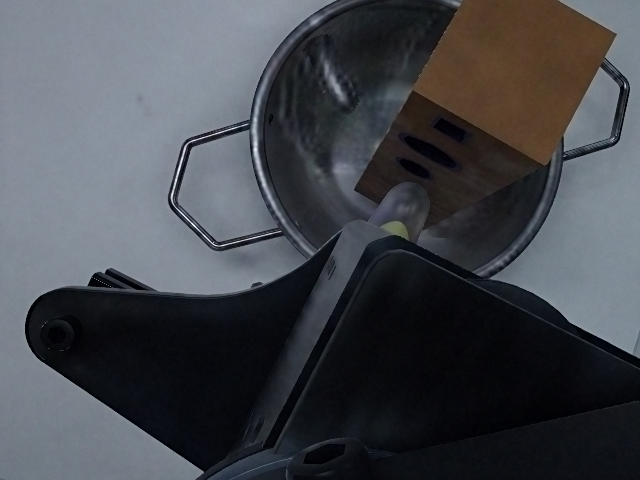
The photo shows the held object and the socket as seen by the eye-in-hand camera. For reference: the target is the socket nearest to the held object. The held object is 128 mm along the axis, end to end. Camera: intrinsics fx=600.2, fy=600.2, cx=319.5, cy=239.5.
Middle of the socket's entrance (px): x=430, y=151
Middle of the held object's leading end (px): x=419, y=184
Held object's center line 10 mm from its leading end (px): x=397, y=220
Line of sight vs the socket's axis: 71°
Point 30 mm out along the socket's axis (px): x=366, y=265
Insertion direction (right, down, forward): [0.50, -0.86, 0.12]
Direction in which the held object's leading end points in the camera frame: [0.46, -0.85, -0.25]
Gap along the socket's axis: 0.6 cm
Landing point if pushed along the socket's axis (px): x=432, y=160
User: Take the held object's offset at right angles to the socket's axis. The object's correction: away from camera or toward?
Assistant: Toward the camera.
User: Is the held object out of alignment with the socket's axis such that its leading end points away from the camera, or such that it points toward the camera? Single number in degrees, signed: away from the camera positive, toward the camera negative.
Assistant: -22
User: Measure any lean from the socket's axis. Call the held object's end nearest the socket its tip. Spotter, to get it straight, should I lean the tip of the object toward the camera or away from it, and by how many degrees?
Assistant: Away from the camera, 22°
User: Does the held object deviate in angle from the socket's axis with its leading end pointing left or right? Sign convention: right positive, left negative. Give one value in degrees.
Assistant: 1
